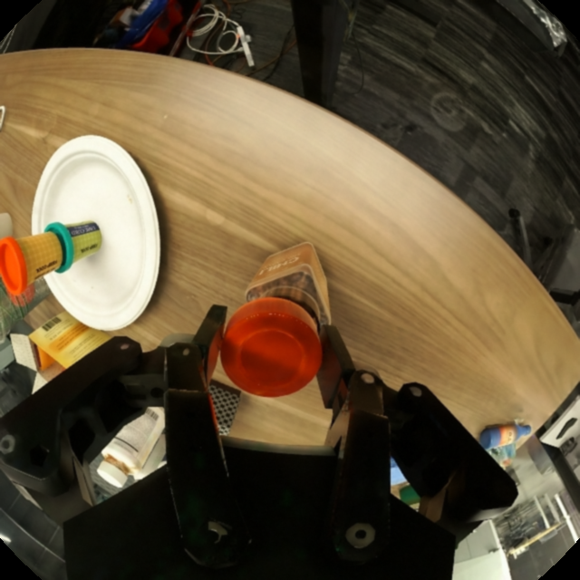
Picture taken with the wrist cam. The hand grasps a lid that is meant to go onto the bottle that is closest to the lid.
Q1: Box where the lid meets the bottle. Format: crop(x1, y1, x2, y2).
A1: crop(210, 260, 370, 420)
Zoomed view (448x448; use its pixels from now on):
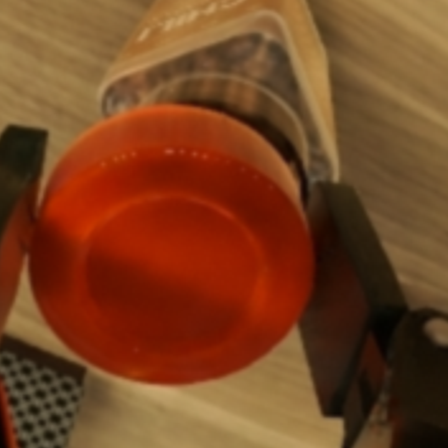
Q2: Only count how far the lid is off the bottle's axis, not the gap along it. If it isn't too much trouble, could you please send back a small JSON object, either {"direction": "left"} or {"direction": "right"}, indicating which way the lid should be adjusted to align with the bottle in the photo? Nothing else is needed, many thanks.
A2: {"direction": "right"}
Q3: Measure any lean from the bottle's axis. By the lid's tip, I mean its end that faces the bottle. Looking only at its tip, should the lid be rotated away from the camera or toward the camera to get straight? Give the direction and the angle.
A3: Toward the camera, 5°
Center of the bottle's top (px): (206, 193)
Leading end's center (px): (171, 227)
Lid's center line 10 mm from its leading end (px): (170, 258)
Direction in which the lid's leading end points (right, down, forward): [-0.06, -0.31, 0.95]
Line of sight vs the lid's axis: 29°
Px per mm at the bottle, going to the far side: 4.7
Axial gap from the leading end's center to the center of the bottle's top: 13 mm
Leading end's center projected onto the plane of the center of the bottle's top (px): (181, 191)
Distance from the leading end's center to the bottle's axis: 5 mm
